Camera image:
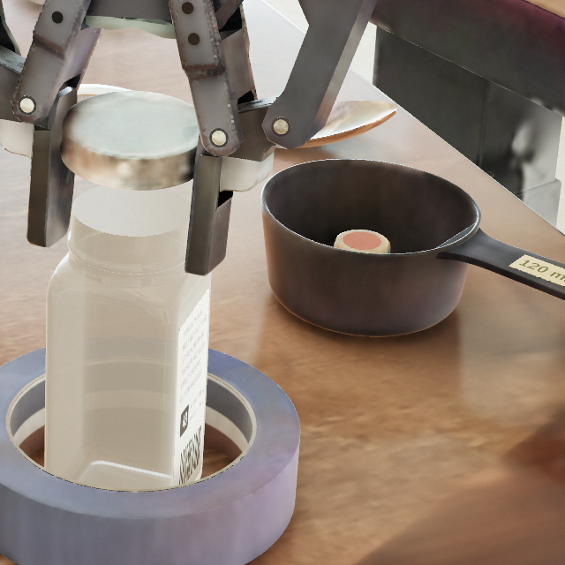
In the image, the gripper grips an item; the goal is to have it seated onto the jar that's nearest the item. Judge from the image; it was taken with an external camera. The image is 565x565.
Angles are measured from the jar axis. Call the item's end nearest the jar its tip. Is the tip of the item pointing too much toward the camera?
No
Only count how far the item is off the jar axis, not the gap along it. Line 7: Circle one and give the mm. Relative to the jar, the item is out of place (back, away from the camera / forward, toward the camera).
Back, away from the camera, 5.4 mm
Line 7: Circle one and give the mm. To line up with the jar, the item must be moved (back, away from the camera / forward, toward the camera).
Forward, toward the camera, 5.4 mm
